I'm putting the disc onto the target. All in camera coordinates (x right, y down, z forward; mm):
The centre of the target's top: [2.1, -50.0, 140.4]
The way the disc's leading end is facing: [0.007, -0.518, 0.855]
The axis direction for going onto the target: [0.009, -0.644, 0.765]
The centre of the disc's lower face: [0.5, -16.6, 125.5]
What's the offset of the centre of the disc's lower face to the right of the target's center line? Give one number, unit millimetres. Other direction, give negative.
-1.4

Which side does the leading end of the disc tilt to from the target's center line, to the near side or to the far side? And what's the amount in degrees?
9 deg to the far side

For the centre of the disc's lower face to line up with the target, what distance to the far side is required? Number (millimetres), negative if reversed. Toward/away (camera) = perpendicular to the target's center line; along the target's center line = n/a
-15.9
